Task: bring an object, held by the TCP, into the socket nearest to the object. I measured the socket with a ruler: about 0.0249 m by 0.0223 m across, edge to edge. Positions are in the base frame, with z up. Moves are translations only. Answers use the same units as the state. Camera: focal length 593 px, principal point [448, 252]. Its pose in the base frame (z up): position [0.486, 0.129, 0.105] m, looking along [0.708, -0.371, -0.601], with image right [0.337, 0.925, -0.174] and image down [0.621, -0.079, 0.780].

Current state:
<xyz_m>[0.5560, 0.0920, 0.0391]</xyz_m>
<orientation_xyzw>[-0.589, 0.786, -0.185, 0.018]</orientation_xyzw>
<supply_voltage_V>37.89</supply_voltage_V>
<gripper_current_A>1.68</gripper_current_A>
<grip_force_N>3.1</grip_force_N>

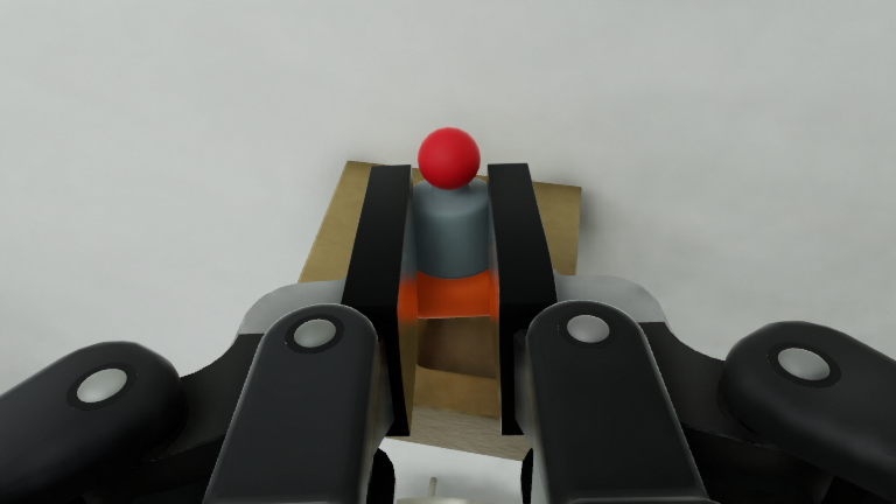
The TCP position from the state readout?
[0.5560, 0.0920, 0.0391]

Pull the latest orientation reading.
[-0.589, 0.786, -0.185, 0.018]

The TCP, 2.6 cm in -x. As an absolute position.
[0.5300, 0.0920, 0.0391]
